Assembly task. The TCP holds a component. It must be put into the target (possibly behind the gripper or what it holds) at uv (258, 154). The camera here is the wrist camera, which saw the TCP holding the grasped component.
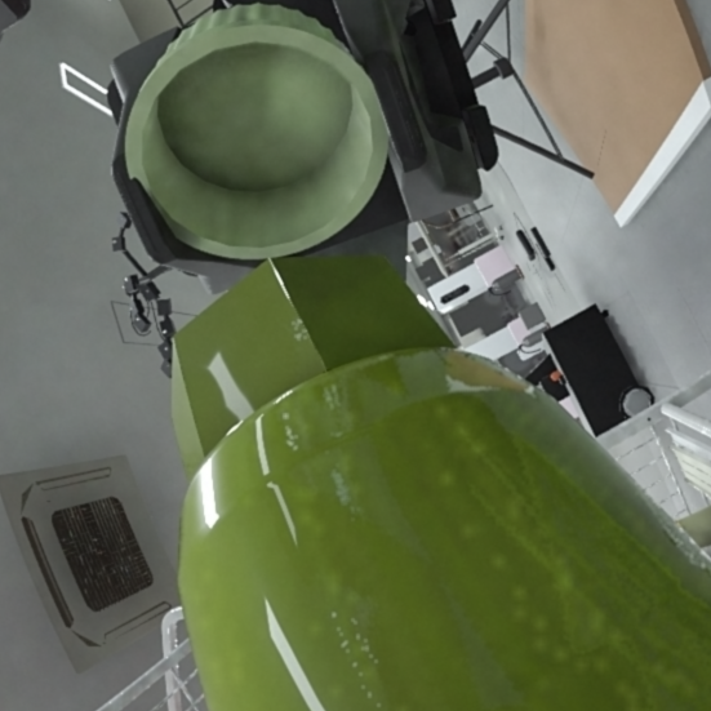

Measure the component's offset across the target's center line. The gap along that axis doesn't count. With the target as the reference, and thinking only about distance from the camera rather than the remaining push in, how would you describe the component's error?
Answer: Further from the camera than the target
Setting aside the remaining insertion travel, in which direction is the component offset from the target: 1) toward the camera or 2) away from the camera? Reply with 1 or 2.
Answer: 2
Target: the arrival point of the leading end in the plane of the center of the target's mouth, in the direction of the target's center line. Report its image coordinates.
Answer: (278, 214)
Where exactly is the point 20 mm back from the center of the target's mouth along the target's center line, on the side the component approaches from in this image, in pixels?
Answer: (267, 256)
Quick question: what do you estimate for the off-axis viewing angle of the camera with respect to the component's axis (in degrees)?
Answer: 50°
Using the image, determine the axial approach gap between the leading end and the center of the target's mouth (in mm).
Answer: 25.5 mm
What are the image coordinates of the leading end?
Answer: (301, 365)
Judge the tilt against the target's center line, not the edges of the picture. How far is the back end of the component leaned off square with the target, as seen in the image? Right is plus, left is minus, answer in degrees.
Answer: 13°
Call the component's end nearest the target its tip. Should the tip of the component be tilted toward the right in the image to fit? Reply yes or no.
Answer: yes
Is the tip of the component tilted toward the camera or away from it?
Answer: away
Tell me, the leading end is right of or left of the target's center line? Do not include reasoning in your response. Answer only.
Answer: Right
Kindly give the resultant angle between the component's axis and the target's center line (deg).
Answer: 13°
